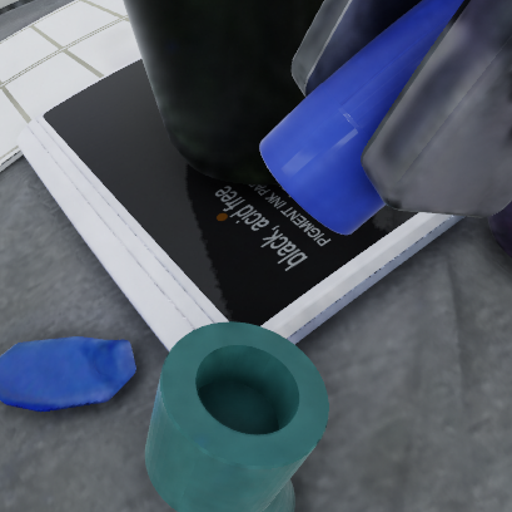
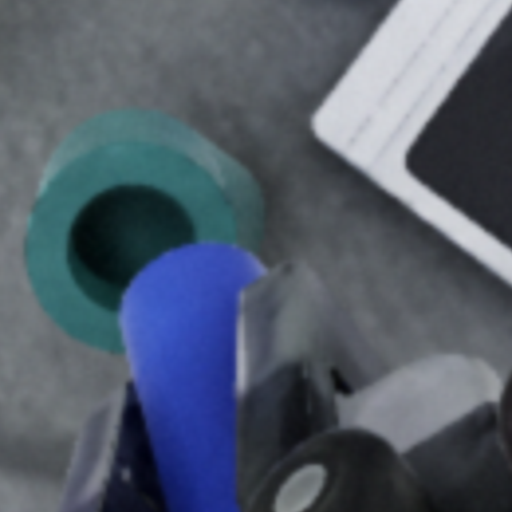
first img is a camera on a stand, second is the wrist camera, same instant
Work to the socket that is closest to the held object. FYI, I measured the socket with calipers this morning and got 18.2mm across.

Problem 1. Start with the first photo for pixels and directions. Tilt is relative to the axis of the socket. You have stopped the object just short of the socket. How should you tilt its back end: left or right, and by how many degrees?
Left, 21°
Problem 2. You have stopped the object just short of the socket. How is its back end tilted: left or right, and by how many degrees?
Right, 21°
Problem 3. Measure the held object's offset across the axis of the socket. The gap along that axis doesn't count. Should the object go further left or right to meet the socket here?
right
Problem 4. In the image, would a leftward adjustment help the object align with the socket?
No
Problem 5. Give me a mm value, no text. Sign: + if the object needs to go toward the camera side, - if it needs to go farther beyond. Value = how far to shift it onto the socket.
7
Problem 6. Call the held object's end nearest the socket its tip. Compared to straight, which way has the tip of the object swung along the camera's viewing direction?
Toward the camera
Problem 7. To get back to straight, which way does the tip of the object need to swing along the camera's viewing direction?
Away from the camera
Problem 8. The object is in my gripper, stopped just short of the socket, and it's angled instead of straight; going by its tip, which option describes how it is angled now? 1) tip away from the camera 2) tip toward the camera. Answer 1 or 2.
2
